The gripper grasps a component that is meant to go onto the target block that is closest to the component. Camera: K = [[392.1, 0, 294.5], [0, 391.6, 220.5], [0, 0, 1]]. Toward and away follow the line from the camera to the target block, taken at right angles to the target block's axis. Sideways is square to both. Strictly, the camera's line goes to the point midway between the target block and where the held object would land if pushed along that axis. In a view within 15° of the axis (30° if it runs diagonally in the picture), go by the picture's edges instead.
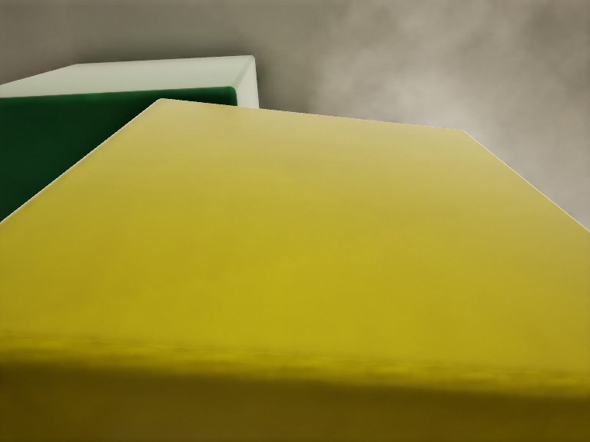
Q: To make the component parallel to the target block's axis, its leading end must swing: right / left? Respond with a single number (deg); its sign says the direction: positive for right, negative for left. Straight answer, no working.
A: -1
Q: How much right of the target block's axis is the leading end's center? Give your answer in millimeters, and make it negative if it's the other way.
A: 32.3
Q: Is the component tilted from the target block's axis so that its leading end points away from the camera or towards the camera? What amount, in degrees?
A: 2 degrees towards
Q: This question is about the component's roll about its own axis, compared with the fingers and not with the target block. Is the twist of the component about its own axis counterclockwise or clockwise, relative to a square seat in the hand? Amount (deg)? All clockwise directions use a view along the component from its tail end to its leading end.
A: 8 degrees clockwise
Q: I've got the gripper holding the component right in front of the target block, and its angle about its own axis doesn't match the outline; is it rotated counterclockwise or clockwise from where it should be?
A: It's rotated 9° clockwise from where it should be.
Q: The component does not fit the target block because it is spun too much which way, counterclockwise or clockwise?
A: clockwise
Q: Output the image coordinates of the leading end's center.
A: (297, 242)
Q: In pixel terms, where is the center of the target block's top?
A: (122, 225)
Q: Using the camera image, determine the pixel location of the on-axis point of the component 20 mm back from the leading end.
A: (299, 317)
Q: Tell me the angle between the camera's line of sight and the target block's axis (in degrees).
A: 36
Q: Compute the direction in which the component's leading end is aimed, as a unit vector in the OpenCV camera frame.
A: [0.00, -0.50, 0.87]
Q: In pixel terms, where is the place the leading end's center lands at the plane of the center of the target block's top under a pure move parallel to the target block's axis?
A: (297, 232)
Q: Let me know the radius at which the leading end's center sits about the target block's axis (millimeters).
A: 33.9
